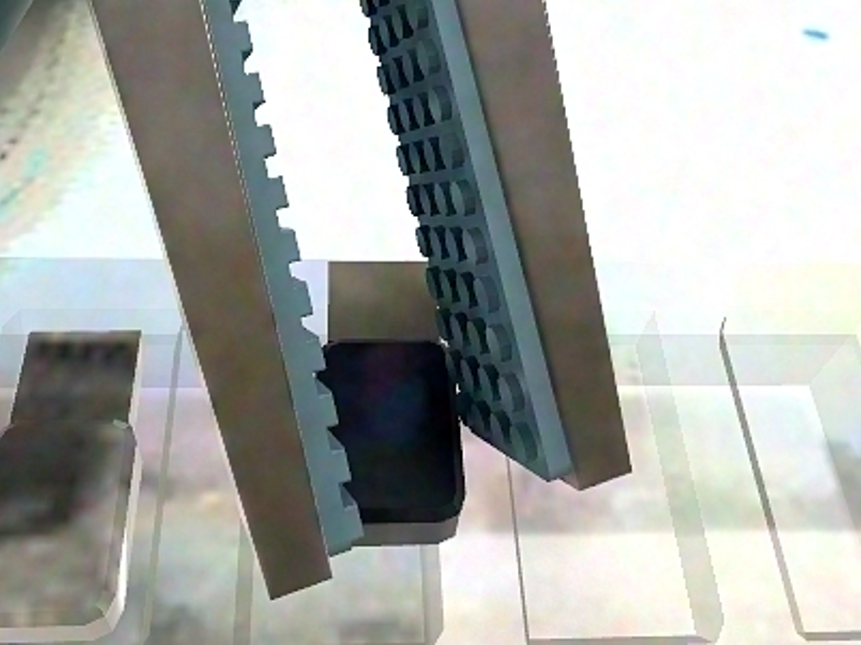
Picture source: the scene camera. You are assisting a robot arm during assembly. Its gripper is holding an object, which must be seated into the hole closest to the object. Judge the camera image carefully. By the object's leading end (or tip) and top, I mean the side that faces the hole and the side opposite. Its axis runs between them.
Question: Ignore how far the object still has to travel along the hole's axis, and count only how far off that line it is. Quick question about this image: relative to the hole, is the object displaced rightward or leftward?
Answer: It's displaced rightward.
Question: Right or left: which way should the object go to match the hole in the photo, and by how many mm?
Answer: Left, 4 mm
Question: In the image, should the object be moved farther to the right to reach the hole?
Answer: No
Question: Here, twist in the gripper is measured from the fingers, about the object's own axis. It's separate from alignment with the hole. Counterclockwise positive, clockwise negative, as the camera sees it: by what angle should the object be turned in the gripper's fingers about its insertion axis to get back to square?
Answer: 17°
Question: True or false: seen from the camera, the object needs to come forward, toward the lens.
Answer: True
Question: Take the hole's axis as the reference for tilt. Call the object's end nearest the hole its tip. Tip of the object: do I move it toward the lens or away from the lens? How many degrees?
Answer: Away from the lens, 4°
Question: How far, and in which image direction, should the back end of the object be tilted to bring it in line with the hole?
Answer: 2° to the right
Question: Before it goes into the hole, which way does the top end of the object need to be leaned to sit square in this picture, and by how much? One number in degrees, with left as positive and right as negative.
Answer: -2°
